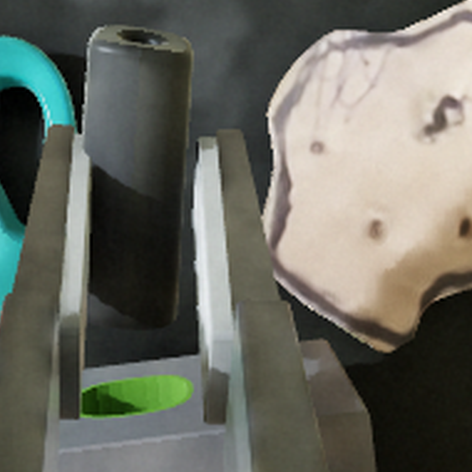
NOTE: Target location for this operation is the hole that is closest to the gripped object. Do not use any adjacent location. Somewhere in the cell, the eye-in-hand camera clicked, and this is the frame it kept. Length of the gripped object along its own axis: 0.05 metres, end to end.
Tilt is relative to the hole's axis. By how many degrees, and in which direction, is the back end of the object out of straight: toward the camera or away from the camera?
14°, toward the camera
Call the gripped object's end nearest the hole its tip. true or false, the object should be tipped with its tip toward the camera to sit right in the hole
true
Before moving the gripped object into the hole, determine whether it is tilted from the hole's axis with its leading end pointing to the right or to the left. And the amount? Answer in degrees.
left, 11°
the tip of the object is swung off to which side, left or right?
left
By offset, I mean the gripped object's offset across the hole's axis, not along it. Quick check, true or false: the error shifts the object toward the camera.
True
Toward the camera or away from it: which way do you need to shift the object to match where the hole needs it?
Away
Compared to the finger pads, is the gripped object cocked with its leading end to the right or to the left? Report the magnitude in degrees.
left, 3°
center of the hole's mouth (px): (132, 395)
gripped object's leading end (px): (123, 307)
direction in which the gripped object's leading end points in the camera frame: [-0.07, 0.94, 0.33]
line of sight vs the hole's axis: 71°
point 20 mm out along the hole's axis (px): (117, 287)
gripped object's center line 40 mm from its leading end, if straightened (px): (93, 80)
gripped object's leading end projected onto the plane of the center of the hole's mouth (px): (136, 406)
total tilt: 18°
